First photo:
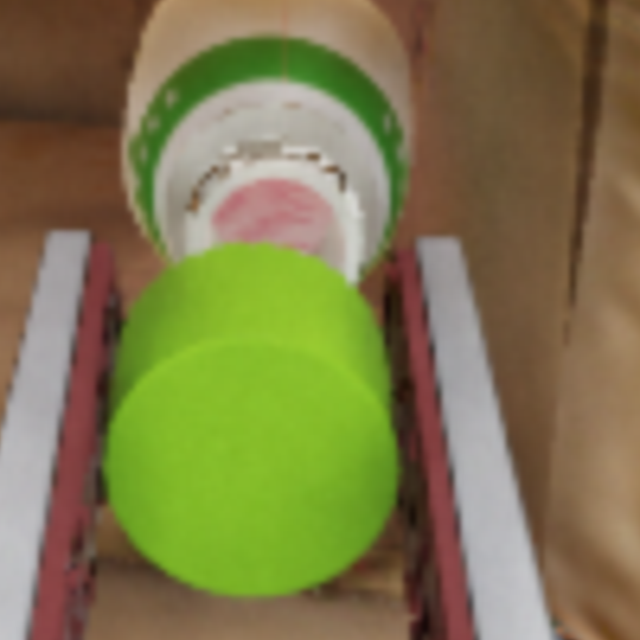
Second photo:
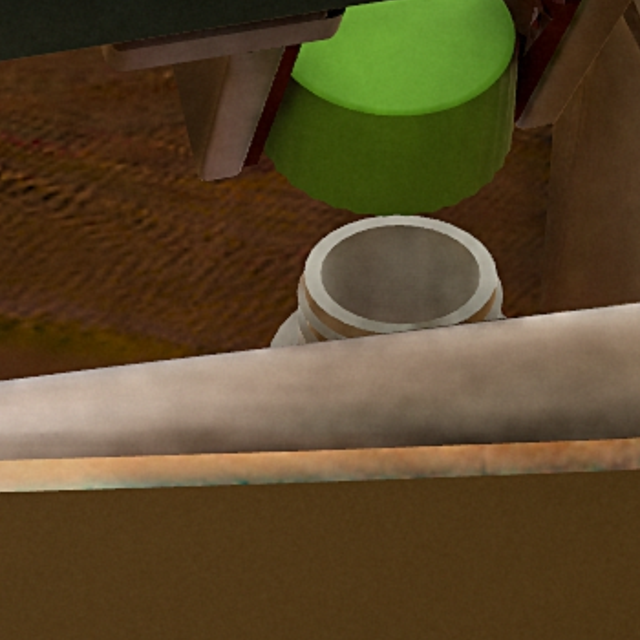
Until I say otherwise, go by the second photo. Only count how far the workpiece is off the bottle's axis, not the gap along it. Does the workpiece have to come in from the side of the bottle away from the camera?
No
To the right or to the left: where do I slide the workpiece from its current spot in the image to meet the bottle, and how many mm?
To the right, 2.2 mm
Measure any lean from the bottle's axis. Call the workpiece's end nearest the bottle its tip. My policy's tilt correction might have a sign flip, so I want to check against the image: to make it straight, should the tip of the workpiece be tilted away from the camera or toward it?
The tip should be tilted toward the camera.
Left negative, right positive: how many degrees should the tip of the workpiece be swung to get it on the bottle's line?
2°
